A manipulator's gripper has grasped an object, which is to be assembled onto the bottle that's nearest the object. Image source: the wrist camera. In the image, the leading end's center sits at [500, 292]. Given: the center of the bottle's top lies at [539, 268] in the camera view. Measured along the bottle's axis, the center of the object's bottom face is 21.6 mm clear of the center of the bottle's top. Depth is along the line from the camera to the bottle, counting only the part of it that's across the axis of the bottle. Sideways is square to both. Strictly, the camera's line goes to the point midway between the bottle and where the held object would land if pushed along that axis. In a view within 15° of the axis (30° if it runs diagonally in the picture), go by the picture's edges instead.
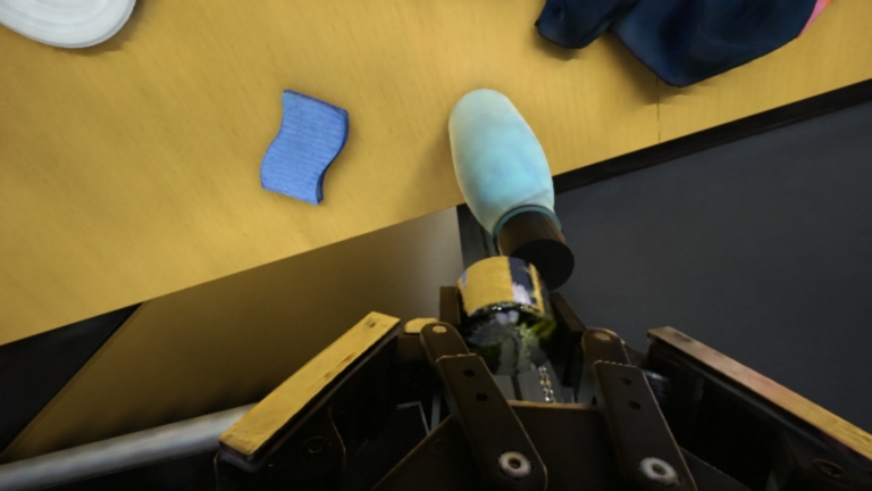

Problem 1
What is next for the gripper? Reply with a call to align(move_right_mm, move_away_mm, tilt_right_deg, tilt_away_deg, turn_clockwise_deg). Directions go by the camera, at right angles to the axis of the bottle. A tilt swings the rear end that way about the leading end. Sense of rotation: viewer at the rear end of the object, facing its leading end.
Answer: align(20.2, 10.7, 4, 0, 0)
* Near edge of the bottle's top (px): [531, 240]
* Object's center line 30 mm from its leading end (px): [506, 345]
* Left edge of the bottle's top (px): [505, 278]
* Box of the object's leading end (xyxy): [455, 255, 545, 324]
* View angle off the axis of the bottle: 39 degrees
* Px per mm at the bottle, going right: 2.1
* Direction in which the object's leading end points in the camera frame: [0.05, -0.56, 0.83]
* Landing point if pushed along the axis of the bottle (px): [493, 263]
